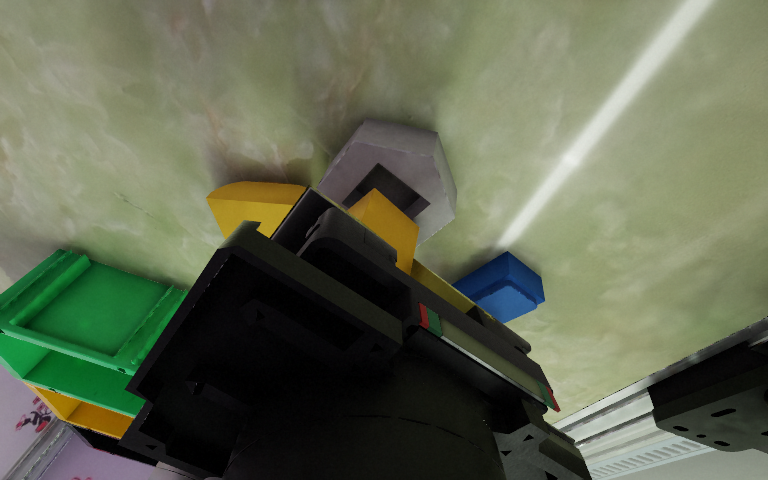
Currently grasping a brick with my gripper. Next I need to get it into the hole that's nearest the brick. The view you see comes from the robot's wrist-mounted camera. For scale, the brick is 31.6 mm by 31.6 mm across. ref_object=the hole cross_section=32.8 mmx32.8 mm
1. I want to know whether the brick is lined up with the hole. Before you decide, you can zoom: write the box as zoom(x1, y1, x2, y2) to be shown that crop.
zoom(280, 110, 450, 280)
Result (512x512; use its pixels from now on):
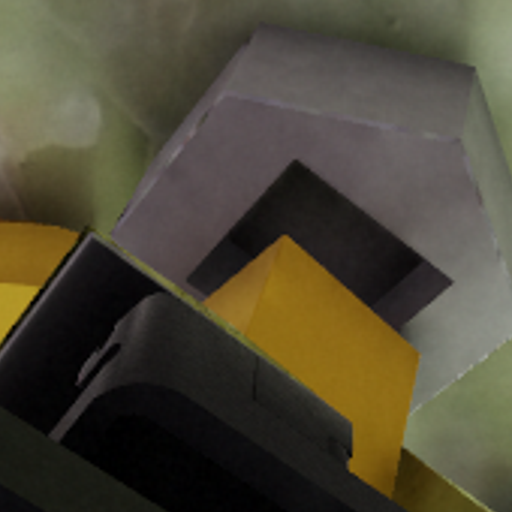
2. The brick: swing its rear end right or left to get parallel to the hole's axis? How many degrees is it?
0 degrees
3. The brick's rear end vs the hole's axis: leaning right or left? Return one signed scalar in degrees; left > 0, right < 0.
0
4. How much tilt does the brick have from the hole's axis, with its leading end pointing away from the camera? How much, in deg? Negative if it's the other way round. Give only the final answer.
0
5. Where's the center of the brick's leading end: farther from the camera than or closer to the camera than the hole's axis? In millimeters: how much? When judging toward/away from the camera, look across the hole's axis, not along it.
12.1 mm farther
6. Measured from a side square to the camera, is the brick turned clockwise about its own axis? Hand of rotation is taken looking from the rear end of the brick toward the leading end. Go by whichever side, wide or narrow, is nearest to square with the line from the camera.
Yes
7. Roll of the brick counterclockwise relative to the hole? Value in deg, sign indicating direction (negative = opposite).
-5
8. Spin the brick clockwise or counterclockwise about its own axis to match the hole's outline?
Counterclockwise
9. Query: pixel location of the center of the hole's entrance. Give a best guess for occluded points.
(315, 281)
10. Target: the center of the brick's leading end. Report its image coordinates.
(293, 341)
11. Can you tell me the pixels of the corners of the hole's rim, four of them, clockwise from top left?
(295, 158), (455, 282), (332, 385), (184, 280)
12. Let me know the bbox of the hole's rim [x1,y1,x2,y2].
[184, 158, 455, 385]
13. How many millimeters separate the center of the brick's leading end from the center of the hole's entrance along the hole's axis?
2.6 mm
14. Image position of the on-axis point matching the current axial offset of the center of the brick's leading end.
(312, 290)
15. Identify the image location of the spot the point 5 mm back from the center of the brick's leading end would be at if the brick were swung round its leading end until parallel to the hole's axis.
(286, 360)
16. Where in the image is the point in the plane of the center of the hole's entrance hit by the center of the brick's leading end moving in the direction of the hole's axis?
(296, 332)
